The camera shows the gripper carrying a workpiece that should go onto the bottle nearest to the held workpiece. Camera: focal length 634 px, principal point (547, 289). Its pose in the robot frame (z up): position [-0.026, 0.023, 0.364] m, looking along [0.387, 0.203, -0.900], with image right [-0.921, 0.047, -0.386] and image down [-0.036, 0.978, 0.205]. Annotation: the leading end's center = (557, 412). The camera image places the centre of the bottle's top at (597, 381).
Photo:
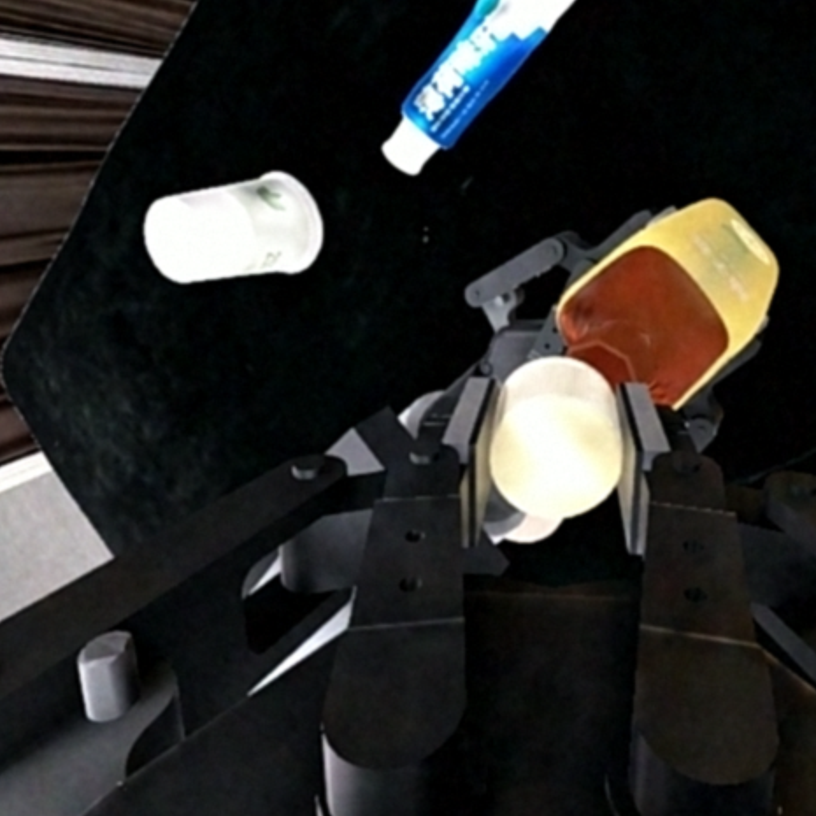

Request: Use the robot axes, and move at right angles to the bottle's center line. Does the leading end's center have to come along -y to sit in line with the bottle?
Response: yes
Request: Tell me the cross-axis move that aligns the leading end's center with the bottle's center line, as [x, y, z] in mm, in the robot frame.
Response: [-4.3, -2.0, 0.0]
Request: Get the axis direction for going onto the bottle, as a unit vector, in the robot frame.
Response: [0.00, 0.00, -1.00]
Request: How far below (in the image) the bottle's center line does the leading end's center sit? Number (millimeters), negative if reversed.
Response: 2
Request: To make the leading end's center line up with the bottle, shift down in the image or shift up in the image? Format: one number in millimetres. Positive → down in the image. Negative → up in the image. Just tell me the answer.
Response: -2
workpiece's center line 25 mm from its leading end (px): (556, 460)
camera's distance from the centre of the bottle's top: 18.0 cm
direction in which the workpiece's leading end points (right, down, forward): [0.03, -0.23, 0.97]
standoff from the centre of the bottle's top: 19 mm
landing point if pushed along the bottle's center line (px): (582, 387)
